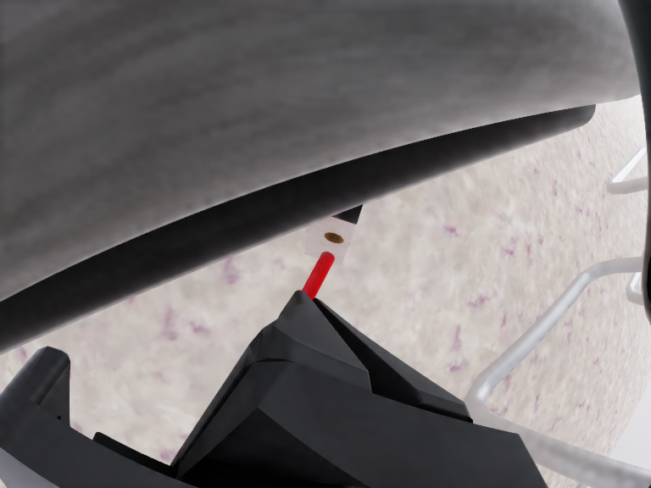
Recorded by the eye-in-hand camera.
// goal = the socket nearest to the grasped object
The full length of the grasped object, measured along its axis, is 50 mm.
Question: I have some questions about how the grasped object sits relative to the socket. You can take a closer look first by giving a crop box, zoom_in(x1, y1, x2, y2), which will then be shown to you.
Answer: zoom_in(280, 190, 400, 310)
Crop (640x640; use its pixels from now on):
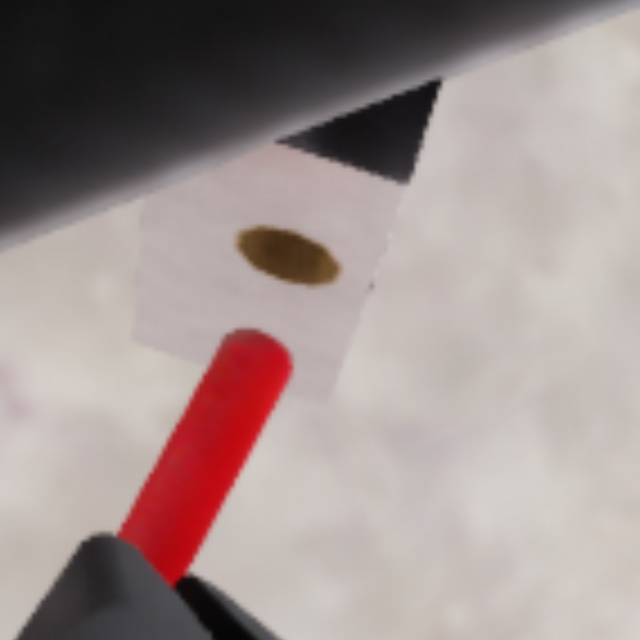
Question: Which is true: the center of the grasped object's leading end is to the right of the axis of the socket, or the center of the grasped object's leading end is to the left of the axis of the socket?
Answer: Right
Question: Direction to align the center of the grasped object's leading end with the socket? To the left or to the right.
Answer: Left
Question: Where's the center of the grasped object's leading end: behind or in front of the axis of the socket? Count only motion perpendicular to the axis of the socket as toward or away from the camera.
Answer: In front
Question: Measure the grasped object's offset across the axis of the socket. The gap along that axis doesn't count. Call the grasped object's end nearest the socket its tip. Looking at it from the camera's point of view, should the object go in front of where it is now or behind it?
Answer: behind
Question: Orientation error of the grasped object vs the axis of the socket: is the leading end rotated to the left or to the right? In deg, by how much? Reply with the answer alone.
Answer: 8° right
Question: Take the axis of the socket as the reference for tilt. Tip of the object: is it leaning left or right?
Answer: Right.
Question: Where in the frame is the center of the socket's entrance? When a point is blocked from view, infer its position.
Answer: (287, 256)
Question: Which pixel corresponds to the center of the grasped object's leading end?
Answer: (268, 337)
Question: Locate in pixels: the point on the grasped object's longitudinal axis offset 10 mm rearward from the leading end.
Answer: (210, 445)
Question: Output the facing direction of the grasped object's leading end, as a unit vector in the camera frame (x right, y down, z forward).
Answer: [0.46, -0.84, 0.31]
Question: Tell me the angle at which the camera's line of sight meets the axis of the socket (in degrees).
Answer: 63
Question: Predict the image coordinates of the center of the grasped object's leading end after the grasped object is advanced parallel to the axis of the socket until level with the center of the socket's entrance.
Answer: (308, 222)
